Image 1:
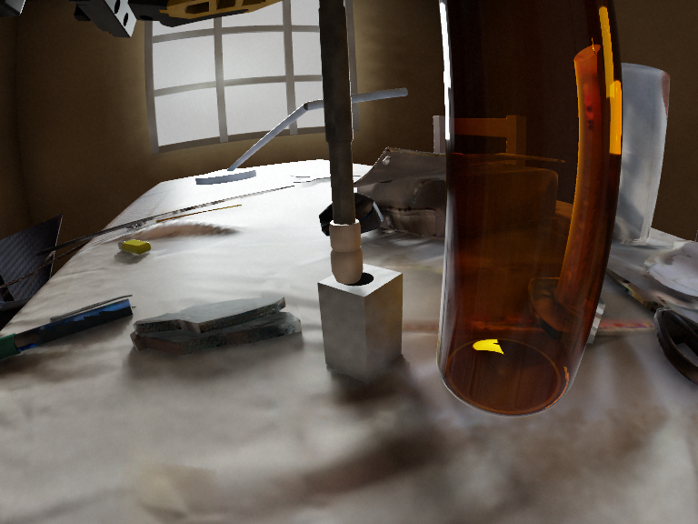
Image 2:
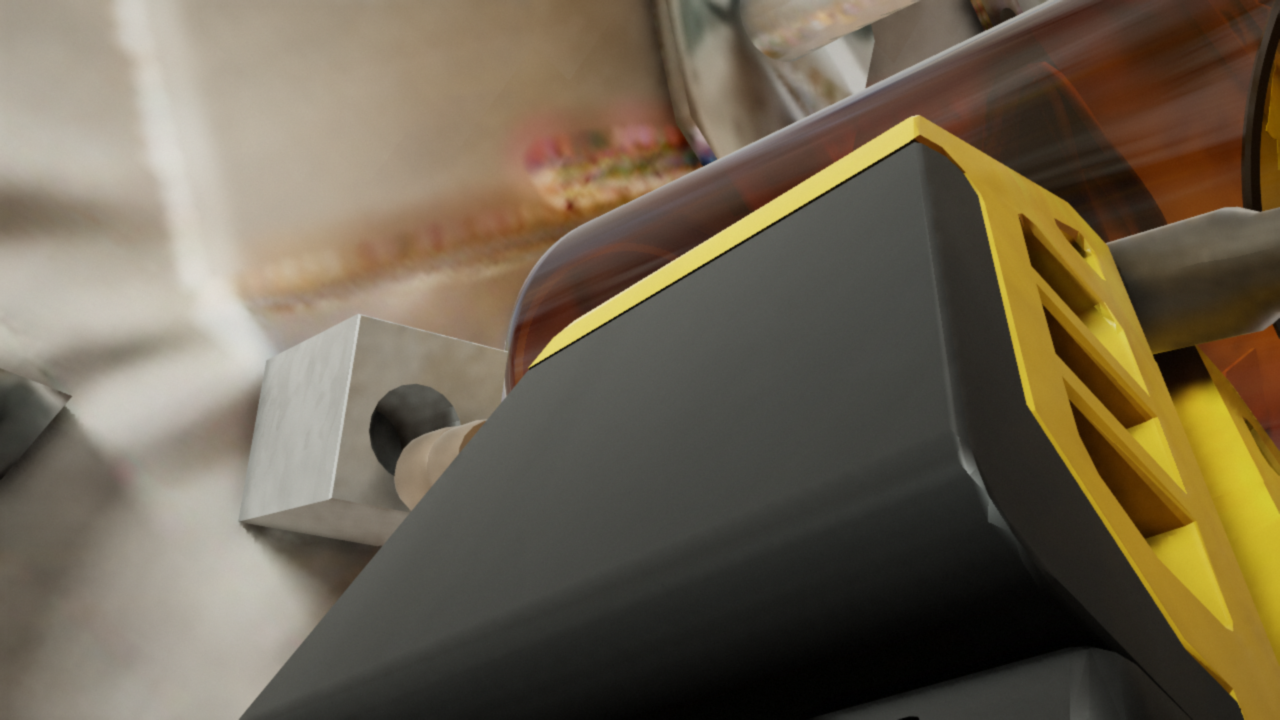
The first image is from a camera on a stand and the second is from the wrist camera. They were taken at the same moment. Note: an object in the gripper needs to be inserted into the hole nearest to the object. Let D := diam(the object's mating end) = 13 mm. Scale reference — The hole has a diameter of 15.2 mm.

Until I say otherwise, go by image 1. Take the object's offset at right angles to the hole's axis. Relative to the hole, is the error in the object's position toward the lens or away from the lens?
Toward the lens
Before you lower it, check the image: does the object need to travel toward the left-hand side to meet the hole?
No
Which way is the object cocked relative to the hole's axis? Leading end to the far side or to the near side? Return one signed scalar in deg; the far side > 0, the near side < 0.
0
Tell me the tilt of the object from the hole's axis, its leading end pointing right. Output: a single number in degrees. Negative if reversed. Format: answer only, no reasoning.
0
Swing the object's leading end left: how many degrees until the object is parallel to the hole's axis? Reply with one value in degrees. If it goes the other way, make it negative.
0
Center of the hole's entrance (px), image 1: (356, 278)
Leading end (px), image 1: (348, 281)
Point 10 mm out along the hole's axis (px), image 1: (355, 257)
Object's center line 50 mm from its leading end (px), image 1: (340, 160)
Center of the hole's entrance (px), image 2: (416, 433)
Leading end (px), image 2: (422, 480)
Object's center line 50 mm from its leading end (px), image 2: (581, 439)
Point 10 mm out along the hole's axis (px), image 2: (443, 424)
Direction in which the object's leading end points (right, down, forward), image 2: [-0.52, 0.17, 0.84]
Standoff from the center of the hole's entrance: 1.7 mm
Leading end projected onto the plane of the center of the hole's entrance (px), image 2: (417, 481)
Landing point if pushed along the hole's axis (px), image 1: (348, 285)
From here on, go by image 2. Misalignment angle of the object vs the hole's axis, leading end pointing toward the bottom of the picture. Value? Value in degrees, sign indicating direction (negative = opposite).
0
